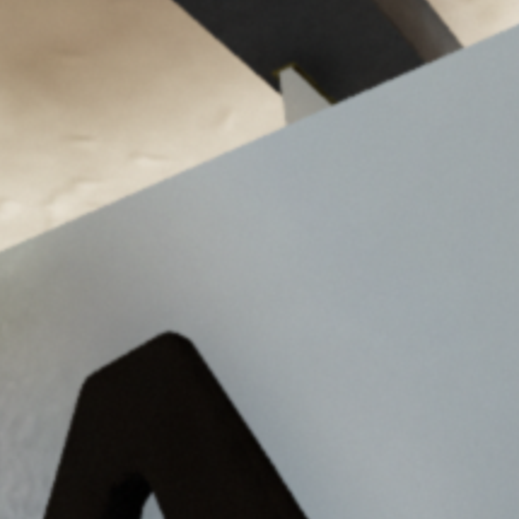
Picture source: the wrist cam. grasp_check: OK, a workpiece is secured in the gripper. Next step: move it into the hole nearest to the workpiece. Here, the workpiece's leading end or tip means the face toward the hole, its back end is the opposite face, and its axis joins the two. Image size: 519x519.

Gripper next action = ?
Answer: Shift the workpiece 4.4 mm farther from the camera. Then push it straight in.
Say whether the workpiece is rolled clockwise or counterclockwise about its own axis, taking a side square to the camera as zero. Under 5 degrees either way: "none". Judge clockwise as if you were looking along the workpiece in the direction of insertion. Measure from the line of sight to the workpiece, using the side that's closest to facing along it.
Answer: Counterclockwise
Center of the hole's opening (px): [319, 101]
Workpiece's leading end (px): [316, 98]
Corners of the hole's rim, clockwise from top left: [275, 75], [296, 65], [359, 125], [340, 133]
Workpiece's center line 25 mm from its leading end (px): [336, 209]
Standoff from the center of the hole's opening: 2.3 mm
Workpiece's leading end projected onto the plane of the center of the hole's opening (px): [314, 89]
